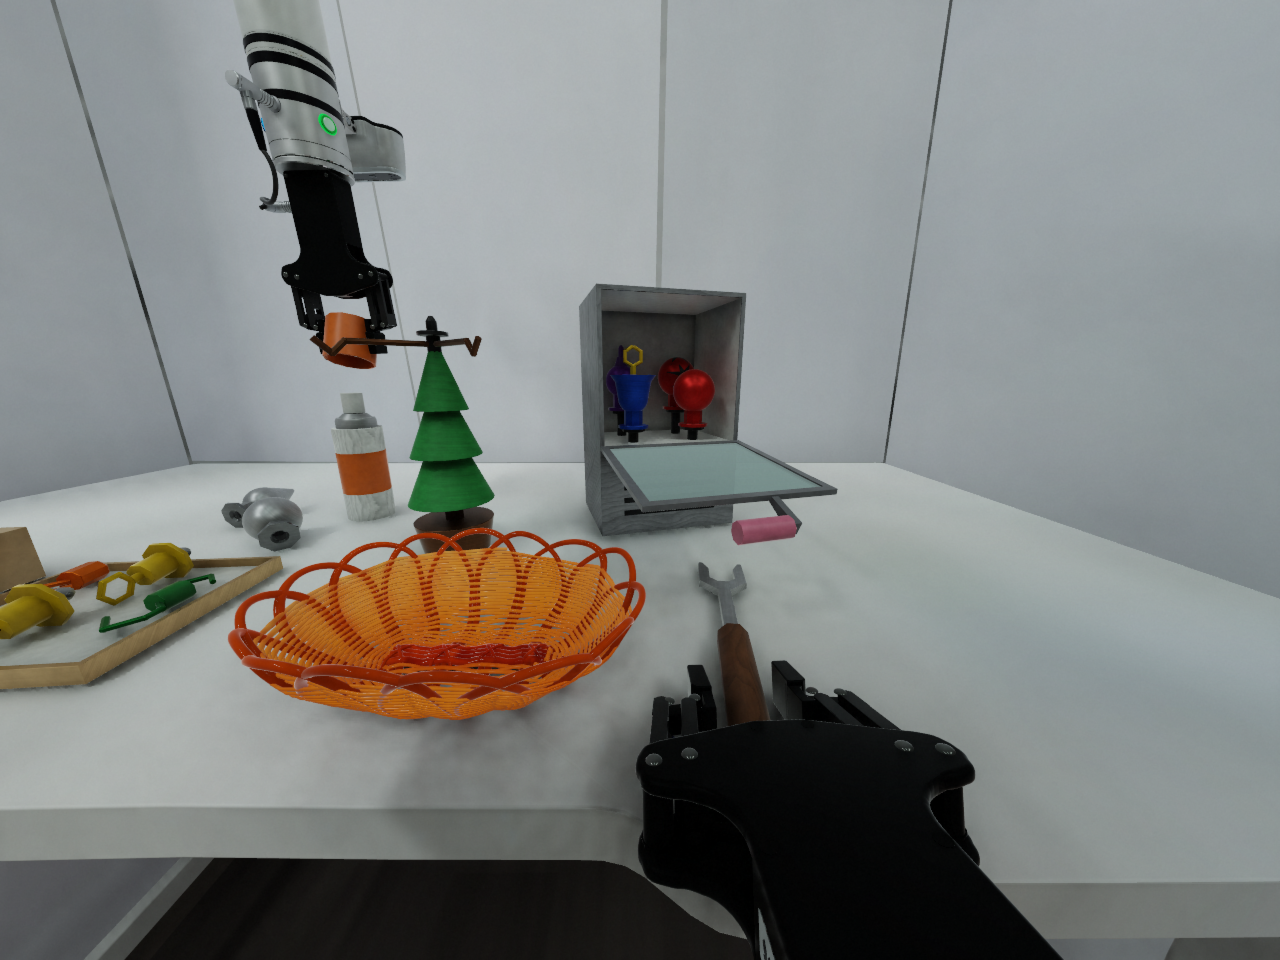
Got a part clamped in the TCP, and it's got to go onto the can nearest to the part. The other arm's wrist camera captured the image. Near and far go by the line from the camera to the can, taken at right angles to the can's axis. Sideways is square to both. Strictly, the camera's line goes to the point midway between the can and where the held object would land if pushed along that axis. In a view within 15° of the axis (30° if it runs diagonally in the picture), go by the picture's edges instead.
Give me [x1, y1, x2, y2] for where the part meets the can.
[280, 300, 390, 410]
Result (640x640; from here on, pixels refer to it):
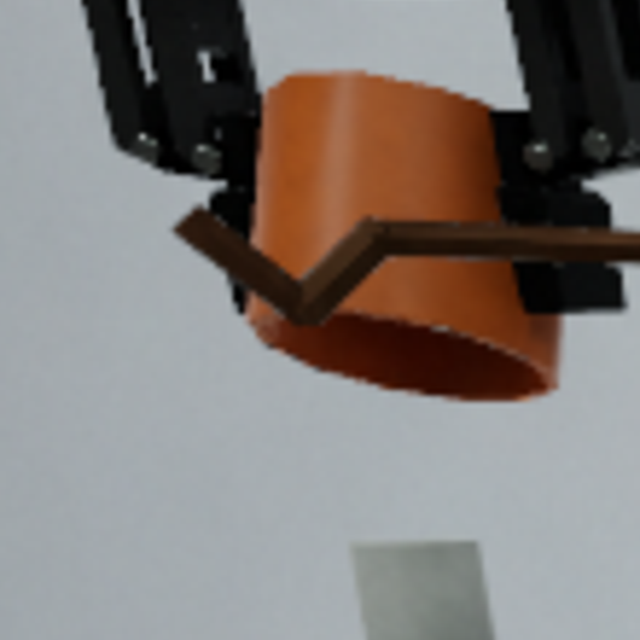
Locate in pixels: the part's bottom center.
x=408, y=358
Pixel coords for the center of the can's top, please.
x=414, y=540
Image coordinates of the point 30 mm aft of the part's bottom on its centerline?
x=421, y=188
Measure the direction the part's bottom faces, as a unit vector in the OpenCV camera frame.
[-0.01, 1.00, -0.08]
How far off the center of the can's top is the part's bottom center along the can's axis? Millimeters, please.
30.2 mm
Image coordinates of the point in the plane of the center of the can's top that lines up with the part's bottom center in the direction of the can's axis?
x=440, y=539
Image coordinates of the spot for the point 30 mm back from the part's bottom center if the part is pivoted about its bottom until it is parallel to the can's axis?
x=376, y=171
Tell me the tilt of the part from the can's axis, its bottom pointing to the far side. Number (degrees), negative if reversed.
-15
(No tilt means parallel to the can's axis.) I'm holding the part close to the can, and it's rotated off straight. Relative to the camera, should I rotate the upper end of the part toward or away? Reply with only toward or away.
toward
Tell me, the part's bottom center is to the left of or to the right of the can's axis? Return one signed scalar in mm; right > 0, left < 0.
+3.7
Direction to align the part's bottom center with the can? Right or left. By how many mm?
left, 3.7 mm
